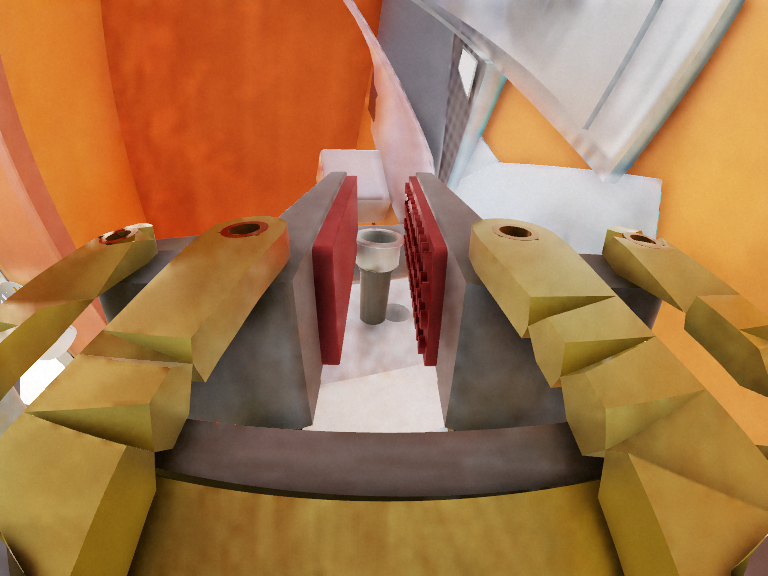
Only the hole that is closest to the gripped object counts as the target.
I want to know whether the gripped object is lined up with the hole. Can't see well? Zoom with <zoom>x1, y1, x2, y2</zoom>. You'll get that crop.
<zoom>270, 200, 430, 360</zoom>
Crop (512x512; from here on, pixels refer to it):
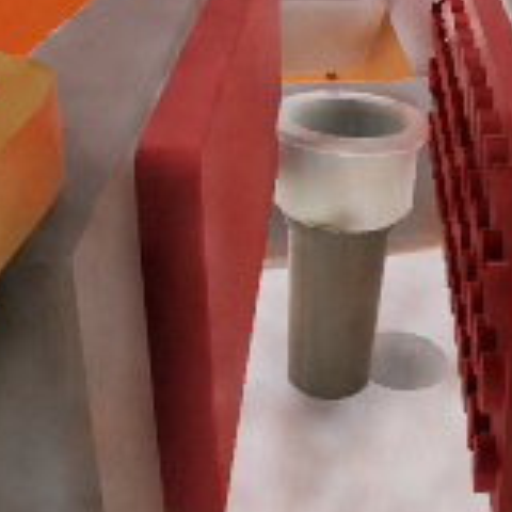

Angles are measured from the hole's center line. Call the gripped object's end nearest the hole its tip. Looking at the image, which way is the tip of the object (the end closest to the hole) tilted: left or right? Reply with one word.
right

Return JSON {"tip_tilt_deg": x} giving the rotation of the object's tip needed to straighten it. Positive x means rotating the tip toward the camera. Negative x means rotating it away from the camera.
{"tip_tilt_deg": -7}

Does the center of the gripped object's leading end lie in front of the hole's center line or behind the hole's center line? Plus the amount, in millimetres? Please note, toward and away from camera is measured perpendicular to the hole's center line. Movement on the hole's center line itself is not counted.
in front, 7 mm

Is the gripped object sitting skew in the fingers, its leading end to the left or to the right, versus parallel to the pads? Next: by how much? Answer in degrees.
left, 4 degrees
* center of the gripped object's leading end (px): [327, 380]
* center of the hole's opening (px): [400, 359]
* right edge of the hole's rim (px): [449, 366]
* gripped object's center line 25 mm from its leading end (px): [346, 142]
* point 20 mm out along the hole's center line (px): [426, 191]
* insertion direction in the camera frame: [-0.11, 0.83, 0.55]
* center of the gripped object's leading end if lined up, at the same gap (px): [401, 351]
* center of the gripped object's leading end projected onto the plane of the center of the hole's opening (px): [326, 389]
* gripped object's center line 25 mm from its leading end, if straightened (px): [353, 156]
